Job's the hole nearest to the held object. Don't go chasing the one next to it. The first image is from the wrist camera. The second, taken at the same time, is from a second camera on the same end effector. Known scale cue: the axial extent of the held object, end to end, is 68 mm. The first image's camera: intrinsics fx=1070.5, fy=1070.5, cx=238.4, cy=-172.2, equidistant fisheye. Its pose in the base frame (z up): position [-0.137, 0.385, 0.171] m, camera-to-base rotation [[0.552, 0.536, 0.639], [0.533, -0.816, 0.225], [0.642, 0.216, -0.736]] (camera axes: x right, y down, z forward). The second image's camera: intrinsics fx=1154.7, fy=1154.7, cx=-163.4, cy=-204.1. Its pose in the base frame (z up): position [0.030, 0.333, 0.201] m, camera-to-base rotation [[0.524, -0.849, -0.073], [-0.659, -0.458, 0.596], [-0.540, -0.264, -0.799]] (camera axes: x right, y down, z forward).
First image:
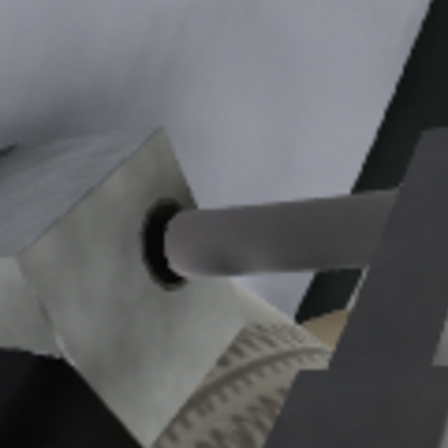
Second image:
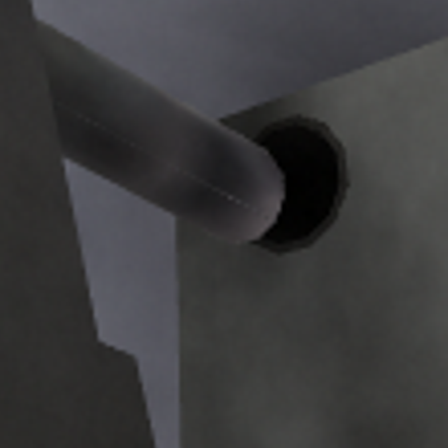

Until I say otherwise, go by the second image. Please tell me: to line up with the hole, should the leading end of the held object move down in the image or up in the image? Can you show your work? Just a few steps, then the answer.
Leading end at [247, 197], hole at [288, 182]
Gap along the axis ≈ 5.3 mm
Pushed straight in, it lands at [278, 213]
Its miss has a component of 31.5 px down in the image
Scale that way ≈ 8.39 px/mm
Offset = 31.5 / 8.39 = 3.8 mm
Answer: Up
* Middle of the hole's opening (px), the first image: [170, 244]
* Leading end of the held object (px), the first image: [181, 244]
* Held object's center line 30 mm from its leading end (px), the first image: [338, 232]
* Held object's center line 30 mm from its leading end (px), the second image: [61, 94]
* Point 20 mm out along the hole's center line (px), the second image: [168, 119]
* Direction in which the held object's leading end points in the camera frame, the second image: [0.80, 0.49, 0.34]
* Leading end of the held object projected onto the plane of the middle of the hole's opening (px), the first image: [156, 246]
